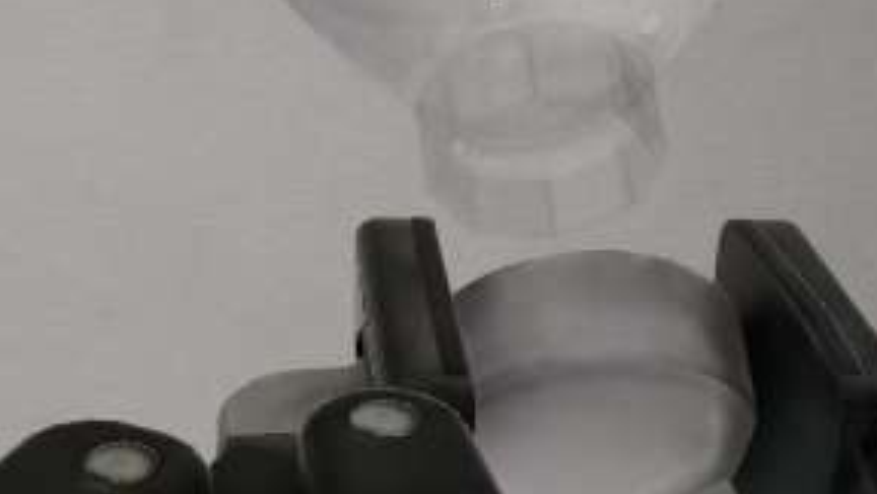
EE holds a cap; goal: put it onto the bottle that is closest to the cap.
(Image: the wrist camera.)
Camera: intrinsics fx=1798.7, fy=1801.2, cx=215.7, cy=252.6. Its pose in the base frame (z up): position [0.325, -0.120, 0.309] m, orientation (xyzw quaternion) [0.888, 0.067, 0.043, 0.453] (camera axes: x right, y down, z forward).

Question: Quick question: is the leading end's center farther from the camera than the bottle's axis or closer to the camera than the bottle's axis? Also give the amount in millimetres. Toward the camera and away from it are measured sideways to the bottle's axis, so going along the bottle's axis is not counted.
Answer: Closer, 2.6 mm
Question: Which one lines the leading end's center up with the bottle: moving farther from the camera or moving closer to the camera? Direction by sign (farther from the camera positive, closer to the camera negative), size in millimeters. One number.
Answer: 2.6
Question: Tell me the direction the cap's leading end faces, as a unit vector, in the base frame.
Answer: [0.03, -0.01, -1.00]
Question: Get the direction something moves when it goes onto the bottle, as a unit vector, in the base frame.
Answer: [0.00, 0.00, -1.00]
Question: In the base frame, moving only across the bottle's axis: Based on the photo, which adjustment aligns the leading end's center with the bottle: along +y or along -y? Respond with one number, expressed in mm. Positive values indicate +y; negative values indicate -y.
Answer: -2.5
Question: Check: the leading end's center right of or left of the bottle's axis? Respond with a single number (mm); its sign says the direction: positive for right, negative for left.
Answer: 0.3
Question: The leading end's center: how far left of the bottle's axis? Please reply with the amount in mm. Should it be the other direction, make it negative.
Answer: -0.3
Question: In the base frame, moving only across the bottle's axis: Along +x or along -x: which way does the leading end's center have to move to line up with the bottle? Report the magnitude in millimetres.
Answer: +x, 0.7 mm
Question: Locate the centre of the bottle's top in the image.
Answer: [545, 171]
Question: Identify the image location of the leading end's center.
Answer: [575, 340]
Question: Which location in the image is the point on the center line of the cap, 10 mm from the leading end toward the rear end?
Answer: [587, 433]
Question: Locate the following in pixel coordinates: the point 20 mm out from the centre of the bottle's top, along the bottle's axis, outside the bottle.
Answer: [571, 337]
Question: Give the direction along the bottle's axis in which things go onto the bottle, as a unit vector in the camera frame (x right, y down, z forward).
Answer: [-0.02, -0.81, 0.59]
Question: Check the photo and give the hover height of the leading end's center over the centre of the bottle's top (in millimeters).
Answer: 21.9 mm
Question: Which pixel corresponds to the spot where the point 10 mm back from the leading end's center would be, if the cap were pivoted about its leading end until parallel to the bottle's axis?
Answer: [590, 433]
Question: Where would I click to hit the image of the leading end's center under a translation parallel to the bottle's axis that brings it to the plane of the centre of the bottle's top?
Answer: [546, 155]
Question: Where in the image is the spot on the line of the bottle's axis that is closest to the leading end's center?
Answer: [574, 355]
